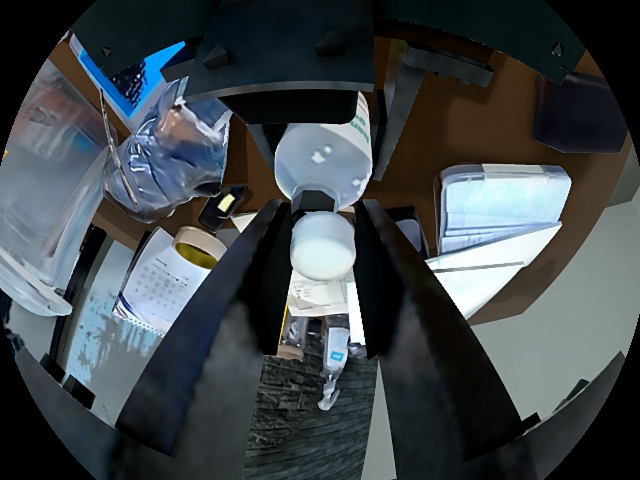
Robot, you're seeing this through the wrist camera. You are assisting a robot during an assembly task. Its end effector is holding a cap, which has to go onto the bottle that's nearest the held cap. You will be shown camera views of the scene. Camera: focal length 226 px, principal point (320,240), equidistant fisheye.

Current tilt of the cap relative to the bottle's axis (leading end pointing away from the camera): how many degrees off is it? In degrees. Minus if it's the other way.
17

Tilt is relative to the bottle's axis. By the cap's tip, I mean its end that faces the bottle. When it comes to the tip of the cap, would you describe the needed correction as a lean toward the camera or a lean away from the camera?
Toward

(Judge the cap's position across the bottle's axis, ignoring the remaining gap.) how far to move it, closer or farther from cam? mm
closer, 0.9 mm

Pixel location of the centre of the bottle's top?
(311,223)

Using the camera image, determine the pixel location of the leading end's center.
(322,236)

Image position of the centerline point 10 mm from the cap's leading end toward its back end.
(322,256)

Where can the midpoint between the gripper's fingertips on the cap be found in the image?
(322,232)

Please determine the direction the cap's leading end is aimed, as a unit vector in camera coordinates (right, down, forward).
[0.02, -0.65, 0.76]

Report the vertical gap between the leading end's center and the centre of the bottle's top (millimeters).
4.0 mm

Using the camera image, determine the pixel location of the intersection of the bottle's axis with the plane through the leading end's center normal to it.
(309,232)

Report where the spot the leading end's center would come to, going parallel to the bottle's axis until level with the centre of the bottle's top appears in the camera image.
(324,227)

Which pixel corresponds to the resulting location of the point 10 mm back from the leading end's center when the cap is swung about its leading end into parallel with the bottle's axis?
(319,261)
